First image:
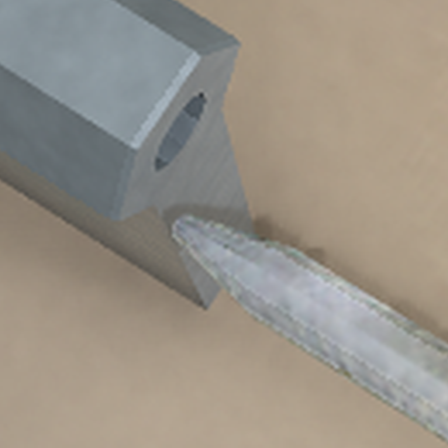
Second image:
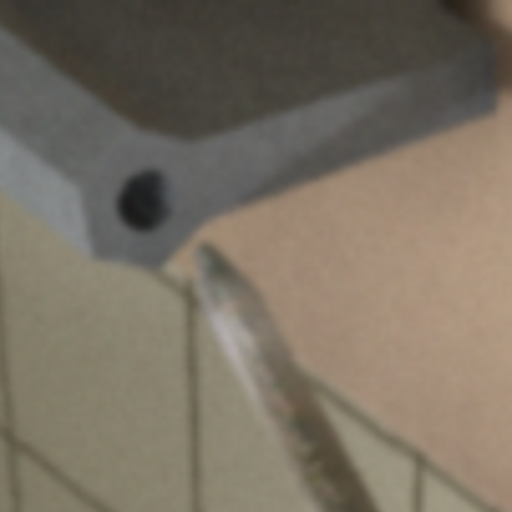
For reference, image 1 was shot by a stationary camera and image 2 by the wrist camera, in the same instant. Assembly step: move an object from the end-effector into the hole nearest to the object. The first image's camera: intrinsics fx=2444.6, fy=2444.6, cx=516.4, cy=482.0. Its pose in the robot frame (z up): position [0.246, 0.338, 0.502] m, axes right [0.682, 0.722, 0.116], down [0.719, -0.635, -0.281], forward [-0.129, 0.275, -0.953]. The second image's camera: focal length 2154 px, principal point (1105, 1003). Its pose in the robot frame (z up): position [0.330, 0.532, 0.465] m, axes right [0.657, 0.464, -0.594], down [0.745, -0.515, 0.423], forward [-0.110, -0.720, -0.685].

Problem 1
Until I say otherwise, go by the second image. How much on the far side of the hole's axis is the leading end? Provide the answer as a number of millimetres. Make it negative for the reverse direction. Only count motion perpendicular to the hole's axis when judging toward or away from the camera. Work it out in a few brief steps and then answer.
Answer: The second image: leading end at (204, 251), hole at (147, 201)
The first image: leading end at (181, 226), hole at (179, 132)
Let g be the gap along the axis, d the offset away from the second image's camera, and s the offset downward in the second image
s ≈ 0.4 mm
In the second image it looks 6.4 mm out along the axis: 0.68 g + 0.73 d = 6.4
In the first image it looks 3.5 mm out along the axis: 0.97 g + 0.11 d - 0.22 s = 3.5
Solving: g = 3.0 mm, d = 6.0 mm
Answer: +6.0
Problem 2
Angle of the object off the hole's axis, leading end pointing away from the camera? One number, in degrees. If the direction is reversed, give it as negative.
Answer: +10
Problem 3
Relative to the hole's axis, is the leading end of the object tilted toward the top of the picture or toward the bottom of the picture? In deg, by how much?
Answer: up, 16°
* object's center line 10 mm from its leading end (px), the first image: (289, 293)
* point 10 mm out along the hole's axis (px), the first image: (302, 209)
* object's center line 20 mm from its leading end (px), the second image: (274, 381)
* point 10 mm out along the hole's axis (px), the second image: (214, 252)
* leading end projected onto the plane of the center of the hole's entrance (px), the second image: (185, 236)
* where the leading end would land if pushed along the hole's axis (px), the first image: (145, 203)
